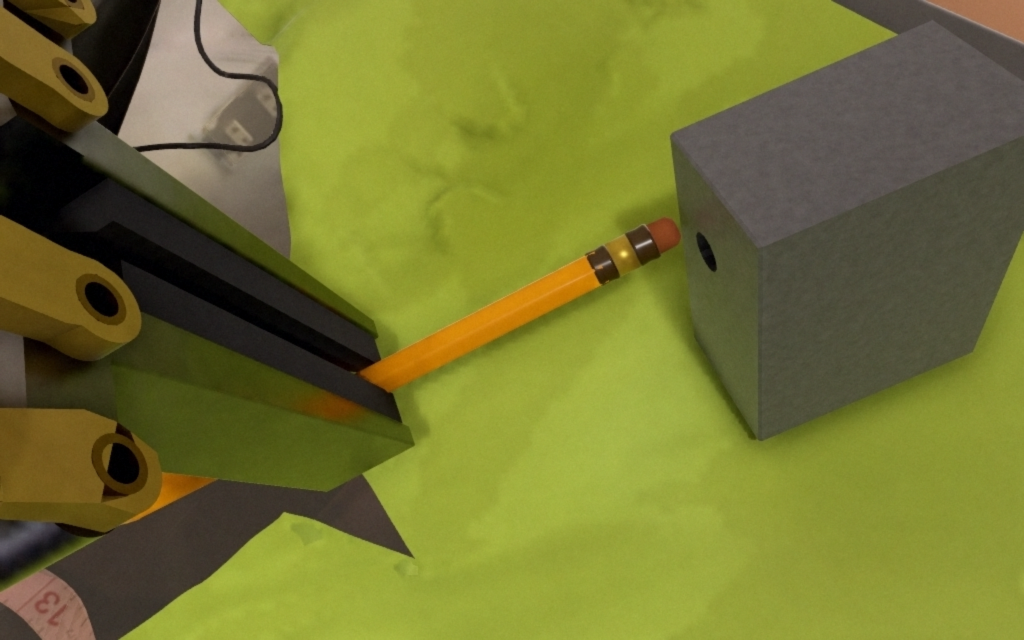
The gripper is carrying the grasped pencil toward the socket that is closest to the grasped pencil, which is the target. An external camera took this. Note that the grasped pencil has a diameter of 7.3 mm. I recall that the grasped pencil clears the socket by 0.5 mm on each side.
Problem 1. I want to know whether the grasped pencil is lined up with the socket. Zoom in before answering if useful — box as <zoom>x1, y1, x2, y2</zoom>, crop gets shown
<zoom>530, 90, 760, 320</zoom>
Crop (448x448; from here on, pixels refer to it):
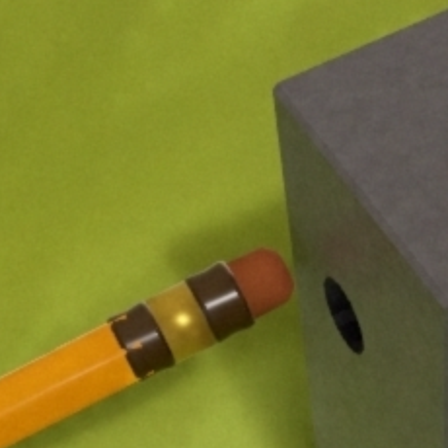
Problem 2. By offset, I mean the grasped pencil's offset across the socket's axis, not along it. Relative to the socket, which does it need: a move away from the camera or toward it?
toward
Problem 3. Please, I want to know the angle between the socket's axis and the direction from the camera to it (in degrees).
75 degrees
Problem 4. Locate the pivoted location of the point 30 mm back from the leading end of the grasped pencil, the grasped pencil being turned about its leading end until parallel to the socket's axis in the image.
(7, 388)
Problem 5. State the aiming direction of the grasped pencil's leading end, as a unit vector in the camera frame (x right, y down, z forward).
[0.89, -0.45, -0.12]
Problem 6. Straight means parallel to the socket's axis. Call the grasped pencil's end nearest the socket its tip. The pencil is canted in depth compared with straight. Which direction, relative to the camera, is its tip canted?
Toward the camera
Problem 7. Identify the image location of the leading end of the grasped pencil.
(286, 268)
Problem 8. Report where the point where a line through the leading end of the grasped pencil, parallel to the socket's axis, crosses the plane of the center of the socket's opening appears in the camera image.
(314, 256)
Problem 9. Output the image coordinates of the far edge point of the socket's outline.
(332, 319)
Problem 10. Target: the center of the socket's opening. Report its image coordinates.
(343, 315)
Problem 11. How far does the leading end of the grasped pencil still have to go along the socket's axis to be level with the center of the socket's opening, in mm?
3.0 mm
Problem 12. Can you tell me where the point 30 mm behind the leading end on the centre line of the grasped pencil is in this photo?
(16, 405)
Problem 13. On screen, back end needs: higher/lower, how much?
Higher, 4°
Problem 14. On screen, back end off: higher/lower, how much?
Lower, 4°
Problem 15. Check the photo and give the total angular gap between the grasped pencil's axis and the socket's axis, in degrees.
7 degrees
